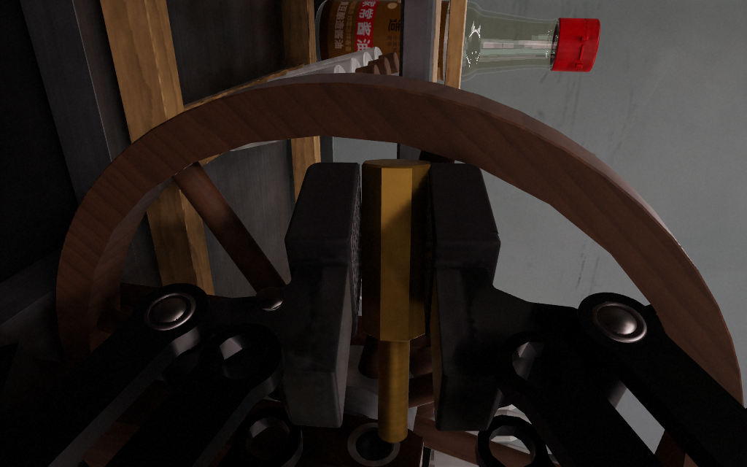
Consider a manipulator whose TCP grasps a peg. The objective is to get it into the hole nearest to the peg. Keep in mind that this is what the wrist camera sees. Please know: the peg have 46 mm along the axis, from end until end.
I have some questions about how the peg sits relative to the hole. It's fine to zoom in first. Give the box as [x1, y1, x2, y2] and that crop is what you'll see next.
[320, 187, 600, 467]
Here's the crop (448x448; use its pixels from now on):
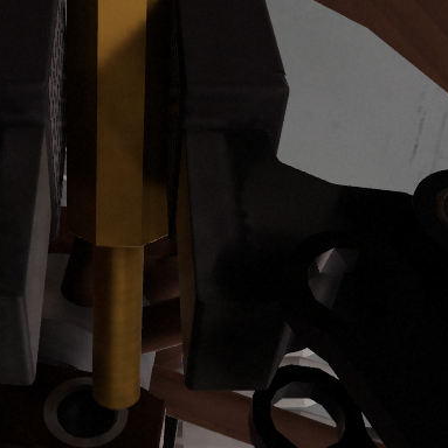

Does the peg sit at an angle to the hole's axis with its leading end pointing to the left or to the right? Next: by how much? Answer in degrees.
Left, 1°

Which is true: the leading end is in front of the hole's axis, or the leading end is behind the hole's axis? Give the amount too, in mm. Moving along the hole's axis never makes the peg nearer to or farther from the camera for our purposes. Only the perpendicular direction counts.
In front, 0.3 mm

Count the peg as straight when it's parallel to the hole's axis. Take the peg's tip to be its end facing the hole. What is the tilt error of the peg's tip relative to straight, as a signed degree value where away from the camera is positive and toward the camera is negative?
-12°

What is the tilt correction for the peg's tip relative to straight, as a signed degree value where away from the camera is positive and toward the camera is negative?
+12°

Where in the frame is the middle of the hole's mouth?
(85, 411)

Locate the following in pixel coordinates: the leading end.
(115, 400)

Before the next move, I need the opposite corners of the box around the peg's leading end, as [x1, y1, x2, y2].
[92, 385, 139, 416]

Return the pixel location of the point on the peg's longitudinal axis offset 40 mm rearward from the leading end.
(122, 25)

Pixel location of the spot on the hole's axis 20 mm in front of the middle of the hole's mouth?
(81, 262)

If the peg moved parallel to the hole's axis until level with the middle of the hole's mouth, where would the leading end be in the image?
(116, 413)
